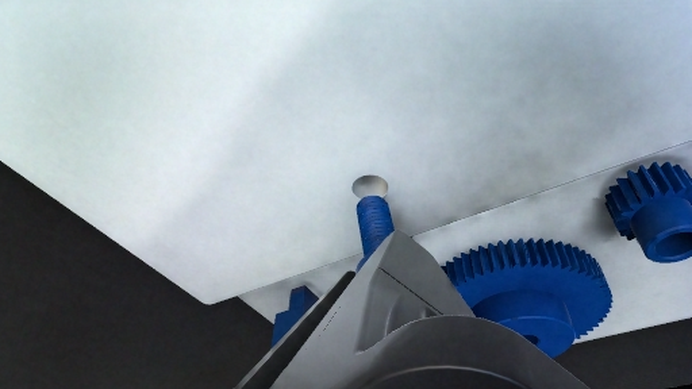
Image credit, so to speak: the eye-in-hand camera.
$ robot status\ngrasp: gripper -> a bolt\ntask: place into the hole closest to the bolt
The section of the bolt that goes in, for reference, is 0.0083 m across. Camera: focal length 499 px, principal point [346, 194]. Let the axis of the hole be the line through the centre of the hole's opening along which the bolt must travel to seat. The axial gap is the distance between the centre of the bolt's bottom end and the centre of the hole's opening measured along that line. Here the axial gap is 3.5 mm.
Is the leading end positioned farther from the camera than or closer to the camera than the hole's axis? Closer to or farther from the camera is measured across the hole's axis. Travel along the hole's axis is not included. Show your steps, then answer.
Leading end at [372, 207], hole at [370, 188]
Gap along the axis ≈ 3.5 mm
Pushed straight in, it lands at [372, 197]
Its miss has a component of 9.3 px farther from the camera
Scale that way ≈ 2.74 px/mm
Offset = 9.3 / 2.74 = 3.4 mm
So: Farther
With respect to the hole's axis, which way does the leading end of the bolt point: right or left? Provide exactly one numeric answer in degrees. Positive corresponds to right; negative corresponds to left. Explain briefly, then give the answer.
Leading end at [372, 207]
10 mm back along its center line: [377, 235]
If it were straight, that would be at [373, 238]
The difference has a component of 4.6 px right
At about 4.19 px/mm, that's 4.6 / 4.19 = 1.1 mm
Its rear end leans asin(1.1 / 10) = 6° that way, so its leading end points left
So: -6
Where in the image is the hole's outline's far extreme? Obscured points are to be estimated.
[370, 200]
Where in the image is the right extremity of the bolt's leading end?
[388, 206]
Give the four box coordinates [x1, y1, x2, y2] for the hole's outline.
[352, 175, 387, 200]
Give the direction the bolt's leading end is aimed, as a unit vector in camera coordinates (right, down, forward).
[-0.09, -0.64, 0.76]
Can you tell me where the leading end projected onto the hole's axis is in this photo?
[370, 198]
